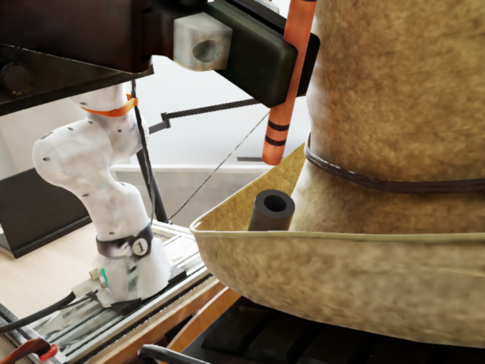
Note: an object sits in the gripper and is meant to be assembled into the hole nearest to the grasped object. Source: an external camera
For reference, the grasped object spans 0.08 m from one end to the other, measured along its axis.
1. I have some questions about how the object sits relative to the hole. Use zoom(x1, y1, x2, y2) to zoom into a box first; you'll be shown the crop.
zoom(170, 70, 350, 250)
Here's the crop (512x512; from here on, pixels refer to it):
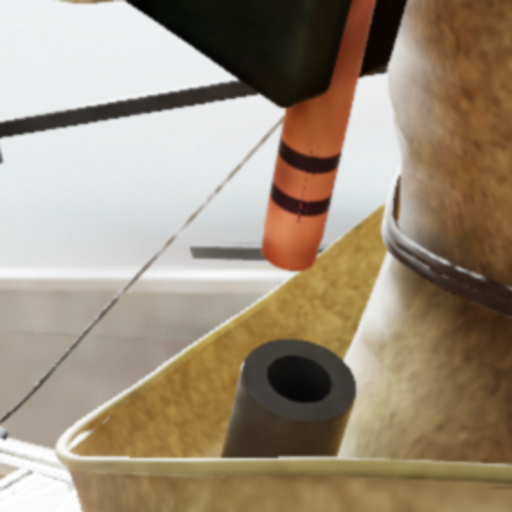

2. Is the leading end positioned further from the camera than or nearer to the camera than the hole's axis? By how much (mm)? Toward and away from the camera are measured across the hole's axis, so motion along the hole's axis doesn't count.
Further, 3.4 mm

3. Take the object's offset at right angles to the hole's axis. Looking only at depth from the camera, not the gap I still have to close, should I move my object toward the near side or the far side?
Toward the near side.

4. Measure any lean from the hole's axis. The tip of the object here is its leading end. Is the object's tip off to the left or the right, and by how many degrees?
The right, 2°

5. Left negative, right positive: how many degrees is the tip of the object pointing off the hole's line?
2°

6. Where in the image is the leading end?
(288, 255)

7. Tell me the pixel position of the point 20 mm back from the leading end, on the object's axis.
(314, 126)

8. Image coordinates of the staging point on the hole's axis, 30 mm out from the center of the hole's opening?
(345, 207)

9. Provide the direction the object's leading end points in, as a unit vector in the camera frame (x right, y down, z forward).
[-0.12, 0.76, 0.64]

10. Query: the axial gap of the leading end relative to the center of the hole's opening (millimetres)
17.8 mm

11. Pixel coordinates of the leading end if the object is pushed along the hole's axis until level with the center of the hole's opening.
(264, 352)

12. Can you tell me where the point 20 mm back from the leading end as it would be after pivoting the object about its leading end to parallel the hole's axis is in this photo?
(318, 129)
